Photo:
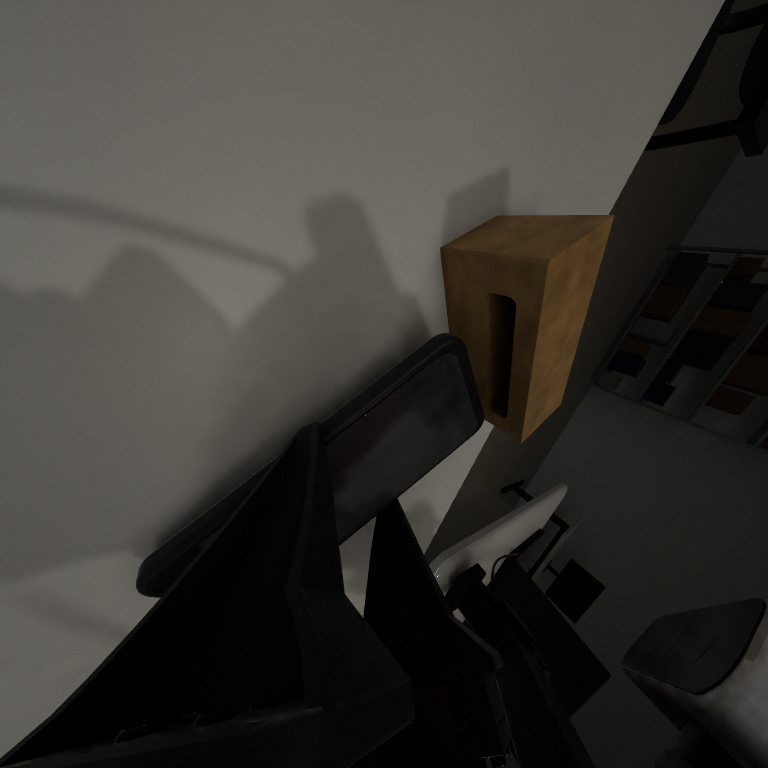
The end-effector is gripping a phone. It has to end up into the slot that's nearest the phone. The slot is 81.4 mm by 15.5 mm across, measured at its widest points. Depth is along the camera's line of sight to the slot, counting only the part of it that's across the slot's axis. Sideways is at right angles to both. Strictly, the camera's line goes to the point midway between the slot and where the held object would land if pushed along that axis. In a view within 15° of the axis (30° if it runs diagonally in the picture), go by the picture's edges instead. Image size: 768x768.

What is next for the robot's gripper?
Tilt the phone's back end 12° towards the camera, pivoting on its leading end. Move the phone 0.002 m down in the image. Then push it straight in.
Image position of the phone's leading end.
(472, 381)
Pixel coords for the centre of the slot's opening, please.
(497, 365)
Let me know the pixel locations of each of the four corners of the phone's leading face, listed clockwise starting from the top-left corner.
(452, 331), (466, 338), (487, 419), (476, 410)
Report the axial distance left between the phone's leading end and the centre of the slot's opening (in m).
0.018
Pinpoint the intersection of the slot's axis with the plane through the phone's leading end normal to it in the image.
(475, 383)
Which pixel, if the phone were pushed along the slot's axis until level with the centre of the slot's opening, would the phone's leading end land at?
(494, 362)
